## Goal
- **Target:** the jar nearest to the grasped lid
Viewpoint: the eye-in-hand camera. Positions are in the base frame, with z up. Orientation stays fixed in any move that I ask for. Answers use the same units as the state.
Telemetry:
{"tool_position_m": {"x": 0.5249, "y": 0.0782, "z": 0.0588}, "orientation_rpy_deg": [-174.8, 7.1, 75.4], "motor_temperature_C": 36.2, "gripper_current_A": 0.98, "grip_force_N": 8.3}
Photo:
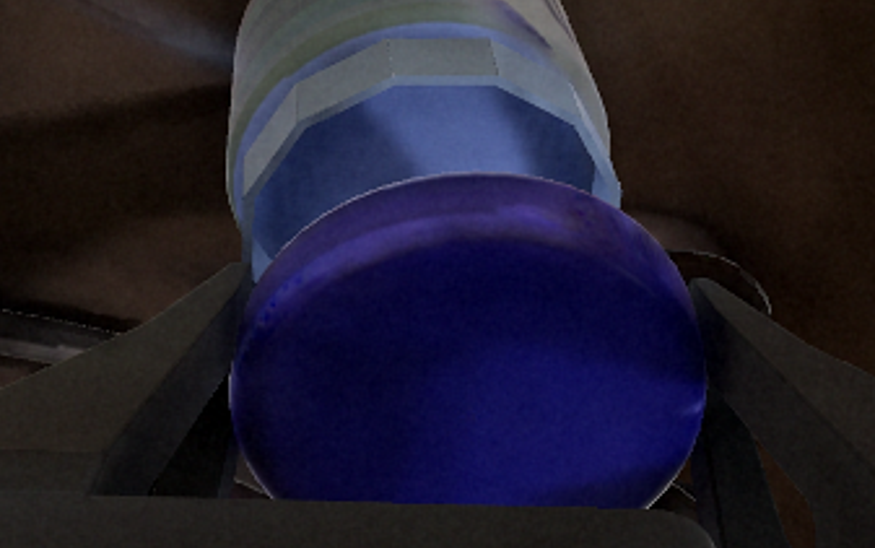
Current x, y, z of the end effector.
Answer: {"x": 0.5249, "y": 0.0782, "z": 0.0588}
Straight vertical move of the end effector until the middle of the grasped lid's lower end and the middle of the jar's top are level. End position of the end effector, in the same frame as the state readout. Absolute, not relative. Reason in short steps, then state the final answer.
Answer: Now at {"x": 0.5249, "y": 0.0782, "z": 0.0588}
Move by {"x": 0.0000, "y": 0.0000, "z": -0.0164}
x: 0.5249 + 0.0000 = 0.5249
y: 0.0782 + 0.0000 = 0.0782
z: 0.0588 - 0.0164 = 0.0424
So: {"x": 0.5249, "y": 0.0782, "z": 0.0424}
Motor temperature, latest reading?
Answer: 36.2 C
